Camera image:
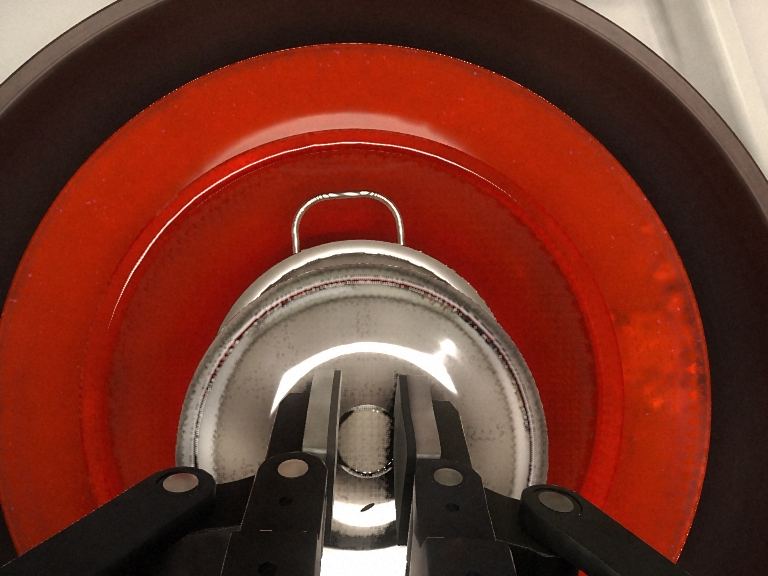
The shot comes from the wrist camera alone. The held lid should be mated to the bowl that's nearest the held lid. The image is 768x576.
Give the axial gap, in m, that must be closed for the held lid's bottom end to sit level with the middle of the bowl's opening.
Can't tell exactly from nearly end-on: about 0.0130 to 0.0340 m. A side view would settle it.
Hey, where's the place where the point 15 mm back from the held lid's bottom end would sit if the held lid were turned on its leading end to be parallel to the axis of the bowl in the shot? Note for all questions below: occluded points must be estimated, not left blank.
[366, 448]
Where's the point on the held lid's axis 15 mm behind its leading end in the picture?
[367, 441]
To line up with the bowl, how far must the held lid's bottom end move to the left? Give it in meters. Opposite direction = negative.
0.0015
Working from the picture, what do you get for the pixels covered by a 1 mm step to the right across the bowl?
3.4
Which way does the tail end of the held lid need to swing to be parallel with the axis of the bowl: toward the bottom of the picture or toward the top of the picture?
down
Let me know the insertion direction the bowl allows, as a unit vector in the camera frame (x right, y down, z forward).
[-0.05, 0.12, 0.99]
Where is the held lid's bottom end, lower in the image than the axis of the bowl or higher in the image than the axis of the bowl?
lower
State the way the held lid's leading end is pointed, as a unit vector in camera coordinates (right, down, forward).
[-0.06, 0.24, 0.97]
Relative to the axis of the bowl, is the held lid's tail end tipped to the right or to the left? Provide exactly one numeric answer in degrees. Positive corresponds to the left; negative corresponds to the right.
-1
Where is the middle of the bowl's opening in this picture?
[358, 391]
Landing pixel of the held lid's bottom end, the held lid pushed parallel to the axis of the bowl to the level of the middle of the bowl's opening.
[363, 434]
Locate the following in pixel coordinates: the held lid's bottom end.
[365, 442]
